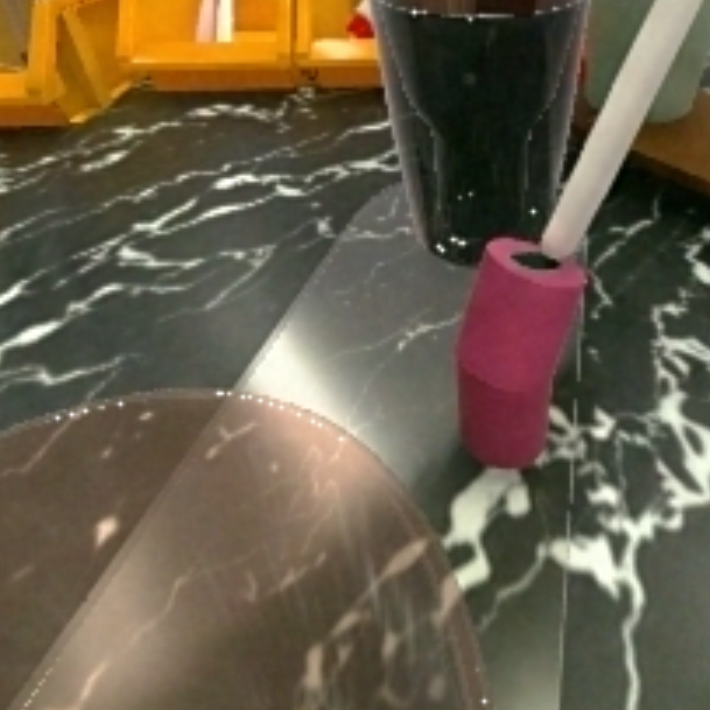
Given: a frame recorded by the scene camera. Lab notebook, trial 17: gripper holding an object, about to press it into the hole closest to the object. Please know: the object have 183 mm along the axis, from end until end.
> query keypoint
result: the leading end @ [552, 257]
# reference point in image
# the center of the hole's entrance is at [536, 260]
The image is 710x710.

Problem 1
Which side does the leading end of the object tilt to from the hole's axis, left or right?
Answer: left

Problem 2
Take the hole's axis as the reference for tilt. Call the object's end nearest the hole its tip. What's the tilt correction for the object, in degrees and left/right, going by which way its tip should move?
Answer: 7° right

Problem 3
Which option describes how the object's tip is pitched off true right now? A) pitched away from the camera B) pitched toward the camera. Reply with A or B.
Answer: A

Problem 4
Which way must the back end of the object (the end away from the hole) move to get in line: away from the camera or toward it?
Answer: Away from the camera

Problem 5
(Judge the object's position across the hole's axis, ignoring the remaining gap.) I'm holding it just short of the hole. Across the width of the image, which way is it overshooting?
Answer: To the right.

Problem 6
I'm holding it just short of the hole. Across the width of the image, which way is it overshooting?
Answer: To the right.

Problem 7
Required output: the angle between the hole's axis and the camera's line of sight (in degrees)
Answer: 72°
